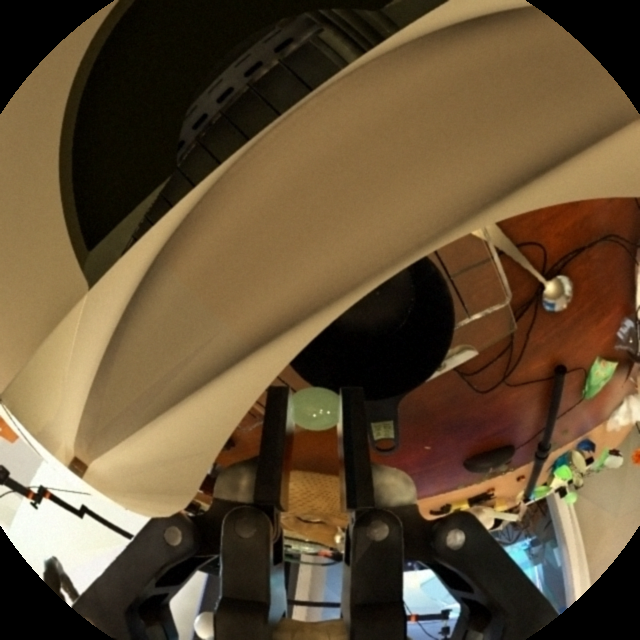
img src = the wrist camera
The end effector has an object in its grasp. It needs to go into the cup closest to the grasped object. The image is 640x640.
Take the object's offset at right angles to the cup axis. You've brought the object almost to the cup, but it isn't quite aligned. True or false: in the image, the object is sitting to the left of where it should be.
True
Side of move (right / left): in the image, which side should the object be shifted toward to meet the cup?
Right
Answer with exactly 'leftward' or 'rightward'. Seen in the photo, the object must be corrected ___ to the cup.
rightward
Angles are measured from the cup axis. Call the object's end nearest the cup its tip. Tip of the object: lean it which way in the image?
Right
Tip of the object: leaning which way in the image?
Left
